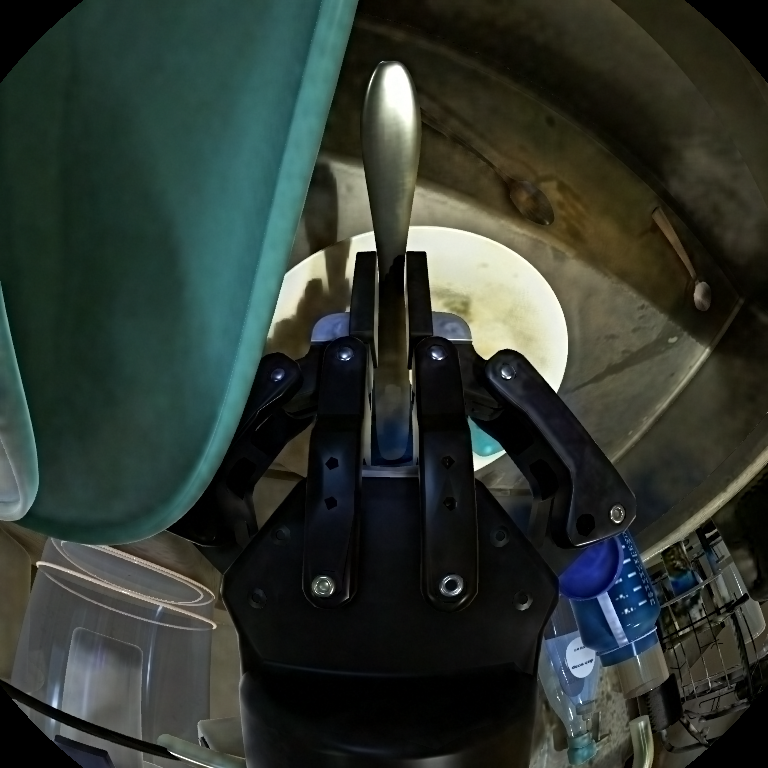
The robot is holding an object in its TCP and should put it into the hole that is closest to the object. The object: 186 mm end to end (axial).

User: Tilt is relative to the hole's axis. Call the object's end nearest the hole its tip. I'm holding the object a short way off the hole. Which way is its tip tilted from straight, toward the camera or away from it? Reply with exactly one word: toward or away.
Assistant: toward
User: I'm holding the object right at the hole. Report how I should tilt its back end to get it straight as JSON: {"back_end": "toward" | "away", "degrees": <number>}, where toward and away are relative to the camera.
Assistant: {"back_end": "toward", "degrees": 5}
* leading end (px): (392, 459)
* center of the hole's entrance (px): (393, 460)
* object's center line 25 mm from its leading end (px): (393, 427)
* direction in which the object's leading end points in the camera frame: [0.02, 0.80, 0.60]
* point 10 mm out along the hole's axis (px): (393, 449)
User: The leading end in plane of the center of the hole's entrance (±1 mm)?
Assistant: yes
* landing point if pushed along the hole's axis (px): (392, 460)
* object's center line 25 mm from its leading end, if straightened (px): (392, 430)
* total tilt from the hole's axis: 5°
